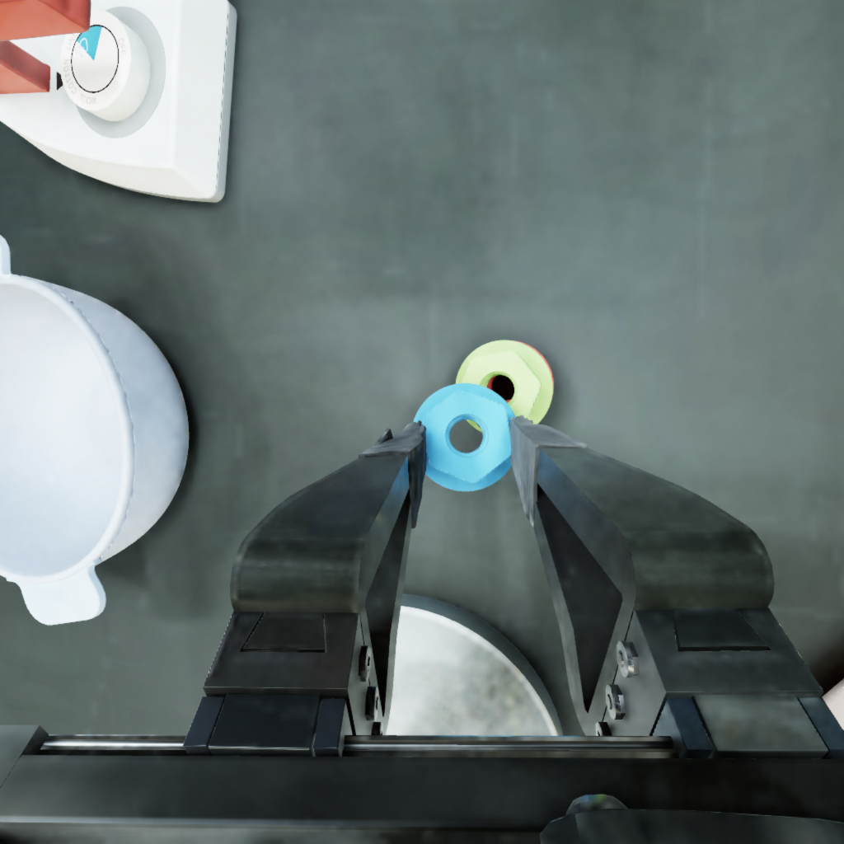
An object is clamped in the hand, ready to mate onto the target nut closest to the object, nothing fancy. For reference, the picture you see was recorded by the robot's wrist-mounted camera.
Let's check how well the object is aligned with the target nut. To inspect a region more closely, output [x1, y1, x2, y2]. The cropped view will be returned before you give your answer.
[300, 290, 610, 600]
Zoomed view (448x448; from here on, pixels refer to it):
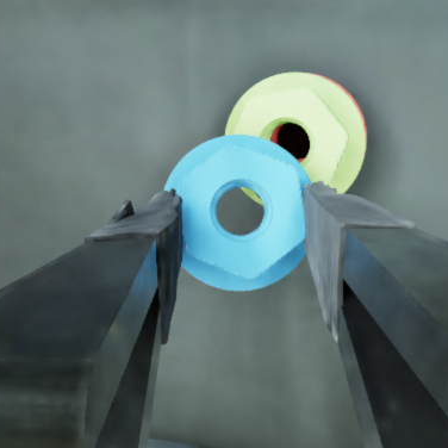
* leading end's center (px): [238, 212]
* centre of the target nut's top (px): [285, 145]
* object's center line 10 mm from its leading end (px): [240, 210]
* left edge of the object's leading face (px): [160, 208]
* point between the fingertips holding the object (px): [241, 201]
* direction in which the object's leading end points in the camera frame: [0.04, 0.06, 1.00]
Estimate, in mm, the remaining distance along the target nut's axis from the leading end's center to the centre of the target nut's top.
Can't tell exactly when looking along the axis: probably 5 to 22 mm. A look from the side would settle it.
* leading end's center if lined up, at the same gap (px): [279, 147]
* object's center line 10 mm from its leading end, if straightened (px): [228, 218]
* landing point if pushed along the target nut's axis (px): [247, 207]
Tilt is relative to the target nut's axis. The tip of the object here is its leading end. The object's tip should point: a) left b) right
b
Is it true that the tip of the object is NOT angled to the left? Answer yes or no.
no
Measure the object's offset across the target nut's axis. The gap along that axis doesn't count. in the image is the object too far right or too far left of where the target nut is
too far left
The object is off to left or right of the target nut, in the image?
Left
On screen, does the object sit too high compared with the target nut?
No
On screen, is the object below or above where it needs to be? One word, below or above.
below
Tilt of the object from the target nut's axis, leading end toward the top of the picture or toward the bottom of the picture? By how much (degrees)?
down, 9.8°
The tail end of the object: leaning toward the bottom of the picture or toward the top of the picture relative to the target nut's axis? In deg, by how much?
up, 9.8°
